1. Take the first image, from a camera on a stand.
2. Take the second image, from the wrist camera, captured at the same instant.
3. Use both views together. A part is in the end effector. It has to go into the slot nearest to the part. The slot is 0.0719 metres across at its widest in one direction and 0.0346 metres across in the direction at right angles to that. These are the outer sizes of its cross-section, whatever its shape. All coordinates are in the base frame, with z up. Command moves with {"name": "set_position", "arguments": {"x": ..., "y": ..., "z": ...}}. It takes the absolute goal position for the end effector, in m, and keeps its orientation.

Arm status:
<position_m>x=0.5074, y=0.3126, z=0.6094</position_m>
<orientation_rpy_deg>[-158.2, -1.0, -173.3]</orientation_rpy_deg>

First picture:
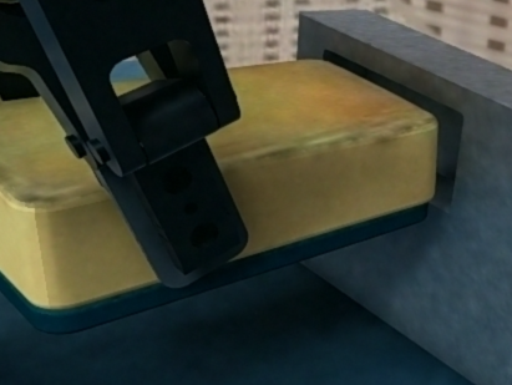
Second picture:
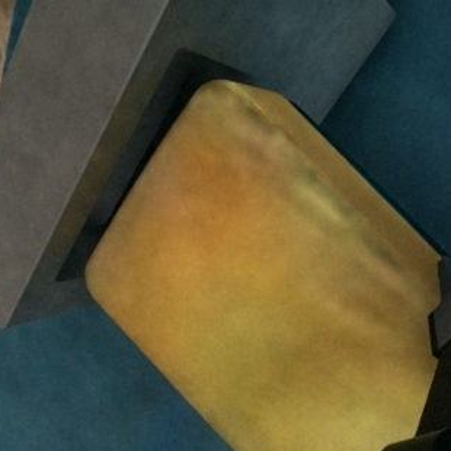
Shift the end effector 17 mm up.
{"name": "set_position", "arguments": {"x": 0.5074, "y": 0.3126, "z": 0.6264}}
